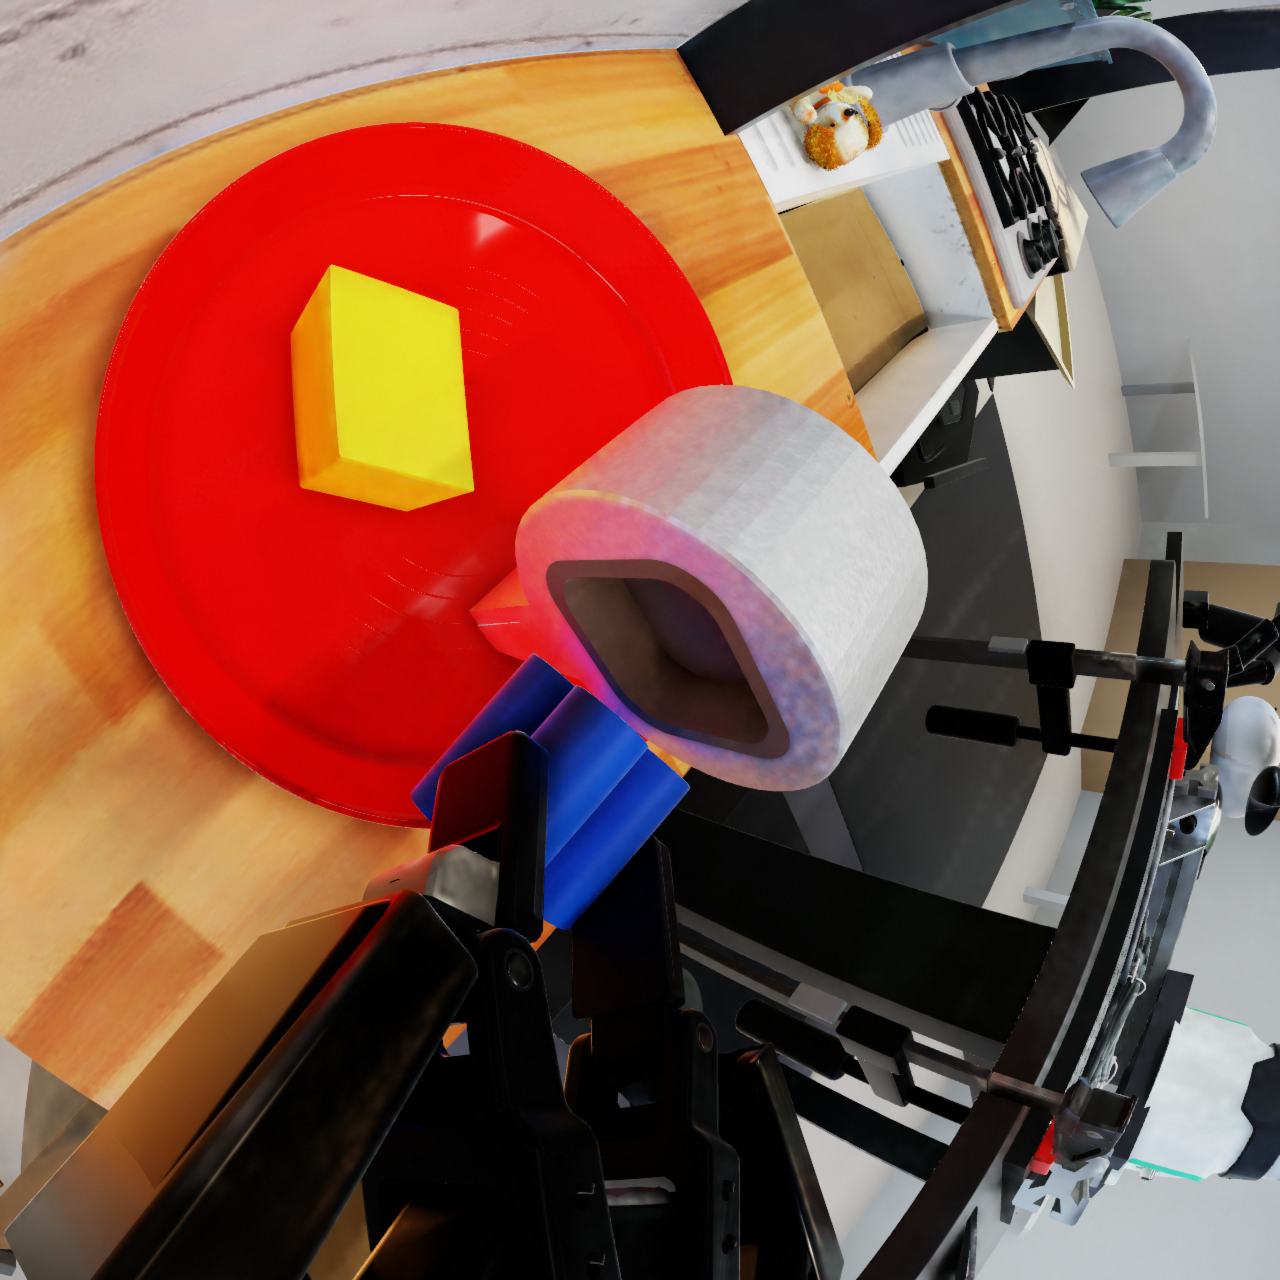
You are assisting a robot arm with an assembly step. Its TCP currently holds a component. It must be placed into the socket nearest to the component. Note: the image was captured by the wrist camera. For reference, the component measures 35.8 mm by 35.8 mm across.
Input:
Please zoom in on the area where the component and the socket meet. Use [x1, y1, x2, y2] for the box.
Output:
[440, 500, 870, 930]
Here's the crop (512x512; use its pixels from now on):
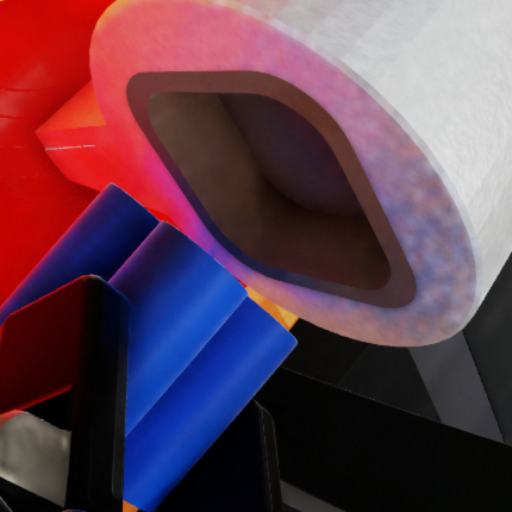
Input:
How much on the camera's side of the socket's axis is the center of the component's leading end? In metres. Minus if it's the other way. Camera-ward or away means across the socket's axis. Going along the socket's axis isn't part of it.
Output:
-0.0210
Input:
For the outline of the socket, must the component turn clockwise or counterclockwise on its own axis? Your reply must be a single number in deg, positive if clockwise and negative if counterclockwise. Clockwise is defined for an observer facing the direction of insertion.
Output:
-7
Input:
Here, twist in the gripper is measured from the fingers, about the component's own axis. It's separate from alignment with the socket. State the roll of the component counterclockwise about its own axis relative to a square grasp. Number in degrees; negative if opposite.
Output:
-7
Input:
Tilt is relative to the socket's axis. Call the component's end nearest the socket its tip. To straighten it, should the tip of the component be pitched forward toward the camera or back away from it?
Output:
The tip should be pitched back away from the camera.
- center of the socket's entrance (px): [264, 192]
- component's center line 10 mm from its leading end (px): [165, 306]
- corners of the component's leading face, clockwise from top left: [94, 168], [208, 249], [314, 356], [199, 272]
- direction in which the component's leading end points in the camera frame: [0.64, -0.74, 0.20]
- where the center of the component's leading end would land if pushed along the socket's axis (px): [228, 233]
